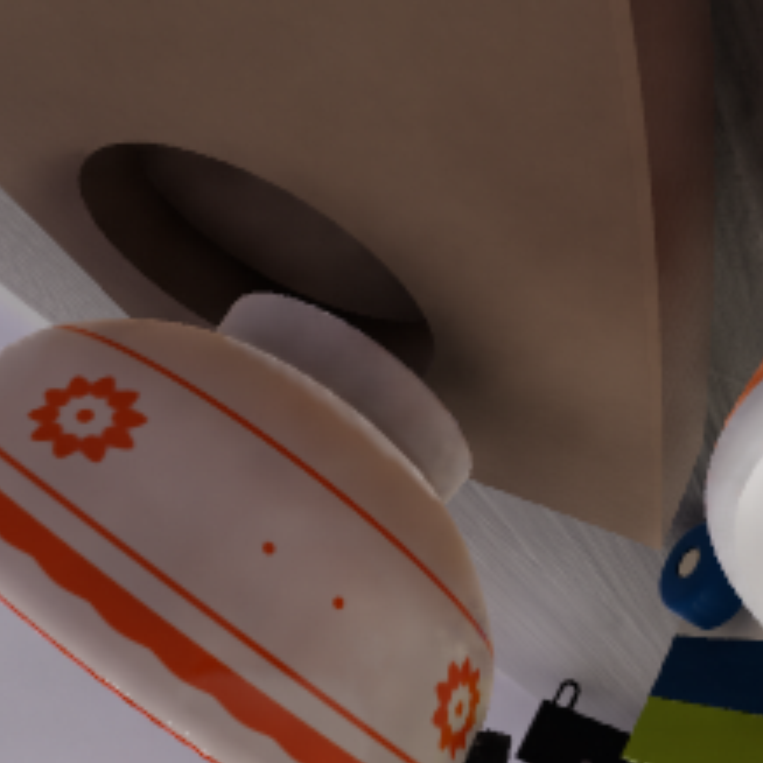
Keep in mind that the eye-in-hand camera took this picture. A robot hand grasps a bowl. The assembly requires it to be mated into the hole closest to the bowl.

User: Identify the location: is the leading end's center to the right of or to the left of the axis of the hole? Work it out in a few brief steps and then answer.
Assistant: Leading end at (351, 390), hole at (249, 277)
Gap along the axis ≈ 9.4 mm
Pushed straight in, it lands at (375, 346)
Its miss has a component of 143.3 px to the right
Scale that way ≈ 5.64 px/mm
Offset = 143.3 / 5.64 = 25.4 mm
=> Right
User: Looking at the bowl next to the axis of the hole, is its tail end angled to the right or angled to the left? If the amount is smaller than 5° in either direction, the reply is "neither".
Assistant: Left
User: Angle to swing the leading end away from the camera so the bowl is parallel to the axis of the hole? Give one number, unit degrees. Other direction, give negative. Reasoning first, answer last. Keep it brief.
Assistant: If it were straight, the bowl would be seen about 72° from end-on
It's seen about 71° from end-on
Its tail end leans 72 - 71 = 1° nearer to the camera, so its leading end points further from the camera
=> -1
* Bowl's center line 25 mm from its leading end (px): (266, 502)
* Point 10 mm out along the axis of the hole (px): (222, 322)
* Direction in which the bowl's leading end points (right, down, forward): [0.58, -0.79, 0.19]
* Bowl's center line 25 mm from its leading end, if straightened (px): (284, 514)
